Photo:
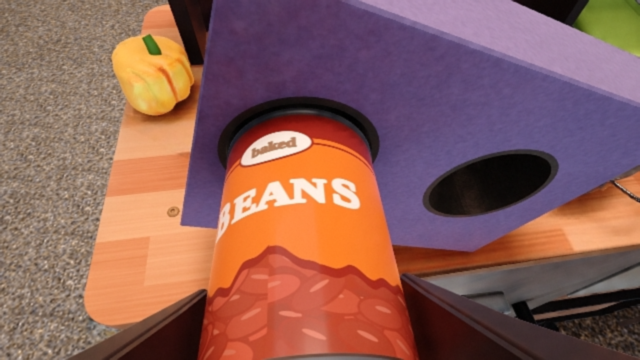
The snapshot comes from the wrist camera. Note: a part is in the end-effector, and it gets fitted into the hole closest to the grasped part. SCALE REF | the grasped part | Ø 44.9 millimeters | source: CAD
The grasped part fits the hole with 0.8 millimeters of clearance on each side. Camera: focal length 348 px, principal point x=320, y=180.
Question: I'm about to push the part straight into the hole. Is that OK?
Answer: Not yet. Swing the part's tail end 9 degrees farther from the camera, pivoting on its leading end. Then push it straight in.
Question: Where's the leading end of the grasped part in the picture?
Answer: x=300, y=165
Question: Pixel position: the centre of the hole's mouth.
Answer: x=300, y=155
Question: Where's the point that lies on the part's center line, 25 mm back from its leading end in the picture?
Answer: x=303, y=231
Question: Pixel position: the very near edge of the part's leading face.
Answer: x=296, y=106
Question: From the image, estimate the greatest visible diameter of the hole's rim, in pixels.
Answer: 146
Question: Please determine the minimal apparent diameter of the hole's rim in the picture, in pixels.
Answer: 88
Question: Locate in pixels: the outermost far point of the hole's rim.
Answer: x=302, y=192
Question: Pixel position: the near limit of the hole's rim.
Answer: x=297, y=103
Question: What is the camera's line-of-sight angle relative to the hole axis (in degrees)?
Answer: 53
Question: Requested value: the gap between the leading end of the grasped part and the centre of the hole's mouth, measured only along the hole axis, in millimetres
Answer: 4.0
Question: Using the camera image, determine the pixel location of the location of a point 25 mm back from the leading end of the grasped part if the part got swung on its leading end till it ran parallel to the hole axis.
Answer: x=304, y=238
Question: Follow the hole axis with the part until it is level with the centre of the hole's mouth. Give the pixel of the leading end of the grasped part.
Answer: x=299, y=155
